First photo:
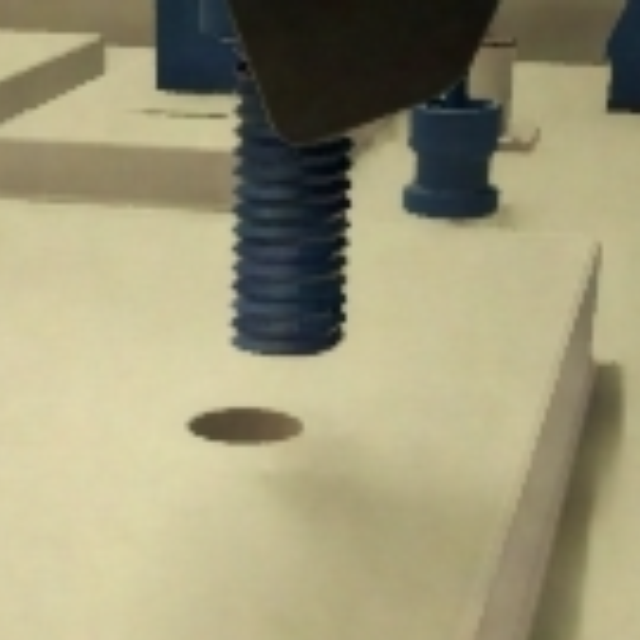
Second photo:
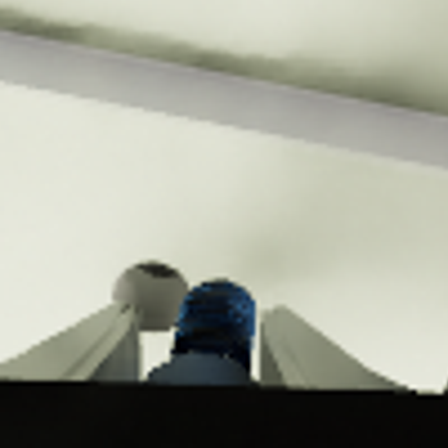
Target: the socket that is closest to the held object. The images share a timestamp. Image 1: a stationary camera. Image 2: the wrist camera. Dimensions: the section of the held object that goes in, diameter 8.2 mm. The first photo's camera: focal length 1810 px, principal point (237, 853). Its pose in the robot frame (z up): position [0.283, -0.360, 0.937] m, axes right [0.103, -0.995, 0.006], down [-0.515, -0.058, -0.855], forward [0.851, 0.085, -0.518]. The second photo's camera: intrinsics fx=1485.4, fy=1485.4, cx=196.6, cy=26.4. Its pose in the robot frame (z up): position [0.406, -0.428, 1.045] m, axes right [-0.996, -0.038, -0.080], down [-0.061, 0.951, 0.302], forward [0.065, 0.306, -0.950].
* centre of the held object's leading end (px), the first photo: (287, 342)
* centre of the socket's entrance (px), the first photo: (245, 424)
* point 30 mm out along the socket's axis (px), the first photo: (249, 2)
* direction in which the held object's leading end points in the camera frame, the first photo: [-0.02, 0.86, 0.50]
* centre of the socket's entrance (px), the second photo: (151, 297)
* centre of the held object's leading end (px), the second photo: (219, 310)
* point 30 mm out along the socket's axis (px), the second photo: (117, 447)
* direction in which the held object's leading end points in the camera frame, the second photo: [0.10, -0.29, 0.95]
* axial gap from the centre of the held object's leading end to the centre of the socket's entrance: 8.7 mm
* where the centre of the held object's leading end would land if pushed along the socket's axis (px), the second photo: (224, 273)
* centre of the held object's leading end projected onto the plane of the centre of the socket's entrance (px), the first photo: (284, 460)
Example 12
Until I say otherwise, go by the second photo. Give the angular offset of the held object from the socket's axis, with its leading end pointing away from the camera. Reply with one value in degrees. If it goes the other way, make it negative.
0
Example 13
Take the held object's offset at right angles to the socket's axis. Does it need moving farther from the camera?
Yes.
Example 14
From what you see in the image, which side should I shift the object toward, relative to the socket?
The left
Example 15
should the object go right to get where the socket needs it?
no
